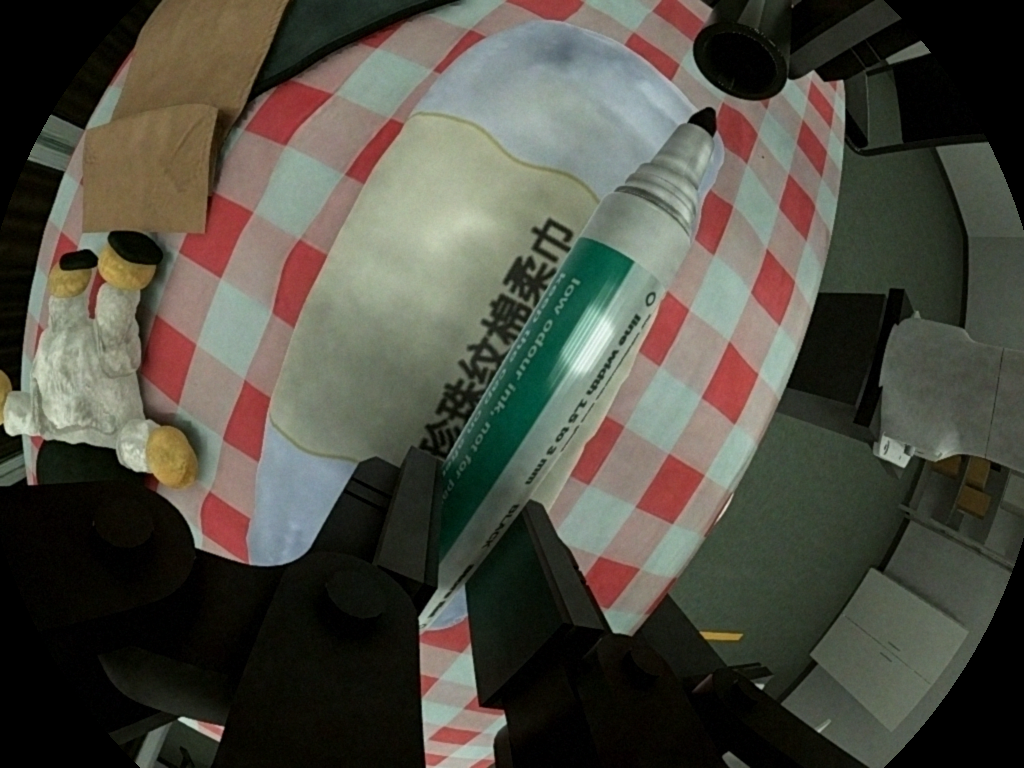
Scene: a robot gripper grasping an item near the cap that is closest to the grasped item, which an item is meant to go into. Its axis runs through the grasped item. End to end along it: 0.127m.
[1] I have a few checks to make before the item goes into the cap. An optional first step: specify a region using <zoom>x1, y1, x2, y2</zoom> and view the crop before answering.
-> <zoom>590, 0, 820, 230</zoom>
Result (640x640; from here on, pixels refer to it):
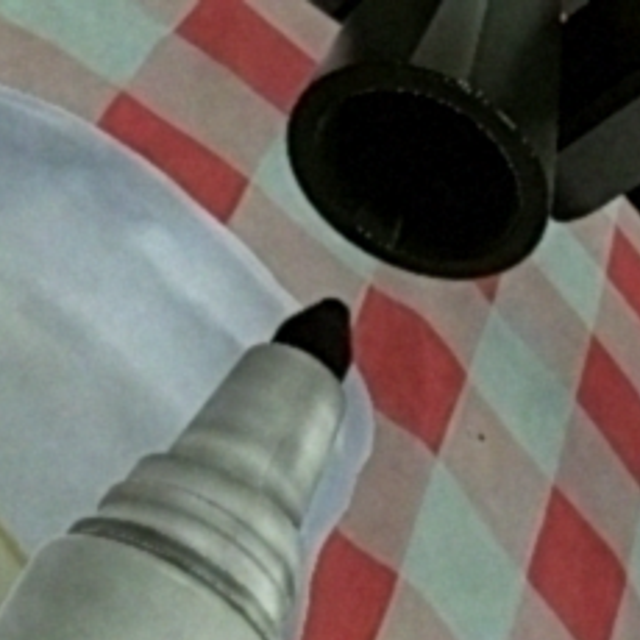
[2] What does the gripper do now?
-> Tilt the item's tail end 5° right and 8° to the near side, pivoting on its leading end. Shift the item 10 mm to the near side. Then slide it straight in.
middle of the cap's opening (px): [415, 179]
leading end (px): [337, 305]
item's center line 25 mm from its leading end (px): [174, 591]
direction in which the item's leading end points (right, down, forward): [0.50, -0.83, -0.23]
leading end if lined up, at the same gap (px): [403, 215]
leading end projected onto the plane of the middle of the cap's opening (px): [352, 268]
